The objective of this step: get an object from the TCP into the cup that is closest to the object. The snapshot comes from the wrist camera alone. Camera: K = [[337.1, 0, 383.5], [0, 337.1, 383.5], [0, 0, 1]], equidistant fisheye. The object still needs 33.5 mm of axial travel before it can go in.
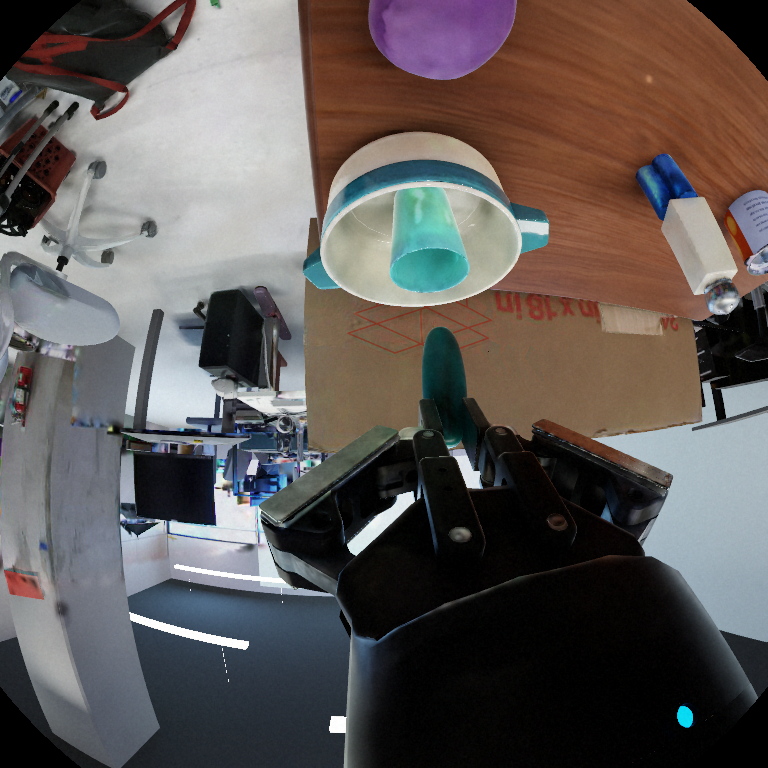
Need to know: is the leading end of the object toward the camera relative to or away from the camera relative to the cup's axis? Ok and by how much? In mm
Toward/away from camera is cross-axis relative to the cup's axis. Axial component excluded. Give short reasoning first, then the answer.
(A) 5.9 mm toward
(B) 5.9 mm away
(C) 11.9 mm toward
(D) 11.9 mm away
Leading end at (439,329), cup at (429,272)
Gap along the axis ≈ 33.5 mm
Pushed straight in, it lands at (434,282)
Its miss has a component of 10.5 px away from the camera
Scale that way ≈ 0.88 px/mm
Offset = 10.5 / 0.88 = 11.9 mm
=> D
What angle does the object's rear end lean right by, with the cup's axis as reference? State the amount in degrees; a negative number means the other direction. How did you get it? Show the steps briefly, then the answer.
Leading end at (439,329)
50 mm back along its center line: (445,409)
If it were straight, that would be at (447,413)
The difference has a component of 1.7 px left
At about 1.85 px/mm, that's 1.7 / 1.85 = 0.9 mm
Its rear end leans asin(0.9 / 50) = 1° that way, so its leading end points right
=> -1
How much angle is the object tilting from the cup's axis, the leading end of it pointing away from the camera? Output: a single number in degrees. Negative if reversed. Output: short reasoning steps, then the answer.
If it were straight, the object would be seen about 66° from end-on
It's seen about 56° from end-on
Its rear end leans 66 - 56 = 10° toward the camera, so its leading end points away from the camera
=> 10
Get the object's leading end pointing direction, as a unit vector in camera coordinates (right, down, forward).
[0.02, -0.91, 0.42]
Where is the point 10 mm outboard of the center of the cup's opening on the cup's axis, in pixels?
(431,286)
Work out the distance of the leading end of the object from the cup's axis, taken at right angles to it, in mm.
12.1 mm
